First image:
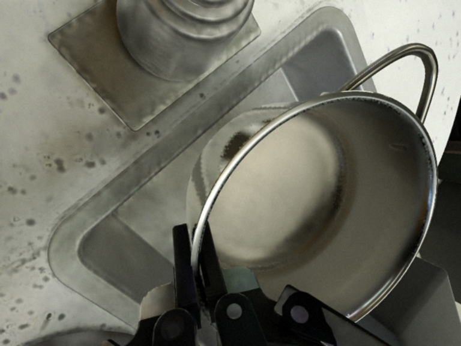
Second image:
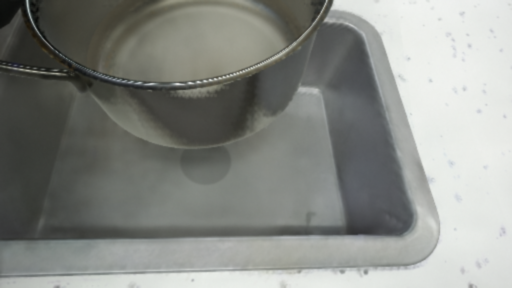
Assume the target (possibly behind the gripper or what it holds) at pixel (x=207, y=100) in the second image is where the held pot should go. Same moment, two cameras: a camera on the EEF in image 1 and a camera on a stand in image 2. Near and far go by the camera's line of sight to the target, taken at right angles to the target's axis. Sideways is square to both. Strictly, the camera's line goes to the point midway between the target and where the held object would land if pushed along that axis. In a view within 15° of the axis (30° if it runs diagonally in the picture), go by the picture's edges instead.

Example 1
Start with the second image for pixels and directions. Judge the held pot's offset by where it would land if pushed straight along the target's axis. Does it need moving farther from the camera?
No.
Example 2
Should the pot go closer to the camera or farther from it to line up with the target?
Closer
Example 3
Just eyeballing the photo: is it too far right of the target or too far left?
It's too far left.
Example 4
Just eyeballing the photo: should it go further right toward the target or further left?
It should go further right.
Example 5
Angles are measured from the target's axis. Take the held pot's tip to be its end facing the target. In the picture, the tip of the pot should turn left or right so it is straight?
left
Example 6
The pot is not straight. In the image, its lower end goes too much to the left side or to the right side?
right
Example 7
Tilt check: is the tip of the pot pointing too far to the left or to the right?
right
